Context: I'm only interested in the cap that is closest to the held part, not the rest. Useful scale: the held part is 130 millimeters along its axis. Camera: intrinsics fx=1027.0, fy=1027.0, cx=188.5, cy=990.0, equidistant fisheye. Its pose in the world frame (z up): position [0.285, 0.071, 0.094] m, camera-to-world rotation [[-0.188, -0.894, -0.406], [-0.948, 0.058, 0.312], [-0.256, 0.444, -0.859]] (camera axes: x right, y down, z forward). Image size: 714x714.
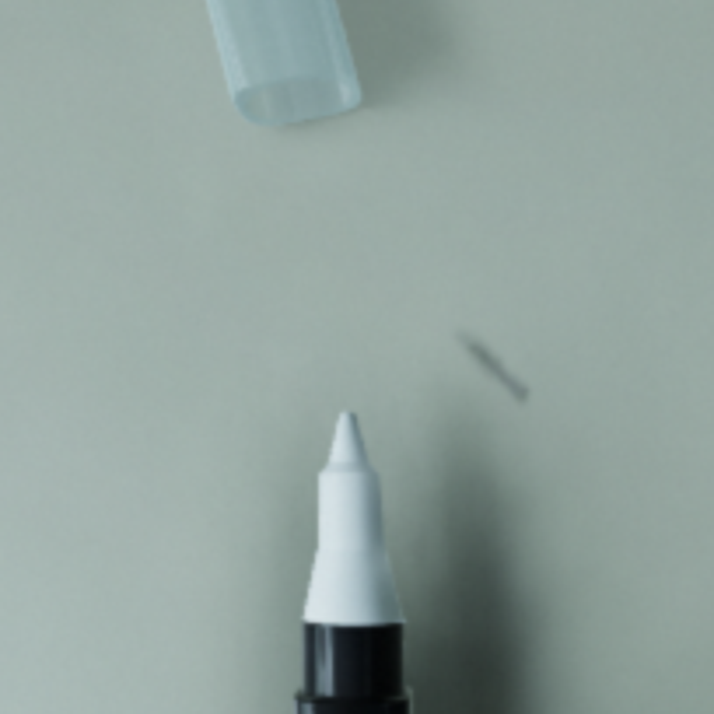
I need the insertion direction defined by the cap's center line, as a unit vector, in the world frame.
[1.00, 0.00, 0.01]
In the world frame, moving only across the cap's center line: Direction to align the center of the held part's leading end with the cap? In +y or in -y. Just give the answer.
-y
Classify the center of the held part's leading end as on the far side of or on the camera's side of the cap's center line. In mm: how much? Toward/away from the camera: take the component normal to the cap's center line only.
4 mm to the camera's side
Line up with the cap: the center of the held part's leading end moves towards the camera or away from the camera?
Away
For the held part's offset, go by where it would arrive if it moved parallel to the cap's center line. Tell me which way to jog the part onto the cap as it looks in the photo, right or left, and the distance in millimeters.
Right, 2 millimeters
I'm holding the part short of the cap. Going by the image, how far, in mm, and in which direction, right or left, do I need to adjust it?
2 mm, right
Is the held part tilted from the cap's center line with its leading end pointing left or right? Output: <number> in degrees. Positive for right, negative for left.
8
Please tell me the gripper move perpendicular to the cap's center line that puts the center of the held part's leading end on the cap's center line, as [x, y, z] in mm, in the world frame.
[0.0, -1.3, -3.7]
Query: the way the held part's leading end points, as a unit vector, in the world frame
[0.99, -0.14, -0.01]
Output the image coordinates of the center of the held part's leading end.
(347, 409)
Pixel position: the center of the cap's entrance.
(298, 99)
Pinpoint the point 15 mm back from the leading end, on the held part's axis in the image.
(352, 590)
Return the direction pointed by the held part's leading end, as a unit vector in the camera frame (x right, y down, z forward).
[-0.05, -0.90, -0.44]
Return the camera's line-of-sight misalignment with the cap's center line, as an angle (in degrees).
67
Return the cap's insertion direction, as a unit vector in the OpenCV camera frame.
[-0.19, -0.89, -0.41]
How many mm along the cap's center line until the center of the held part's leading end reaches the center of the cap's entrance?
29 mm
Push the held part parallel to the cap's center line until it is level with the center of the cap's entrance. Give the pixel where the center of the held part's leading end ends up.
(275, 87)
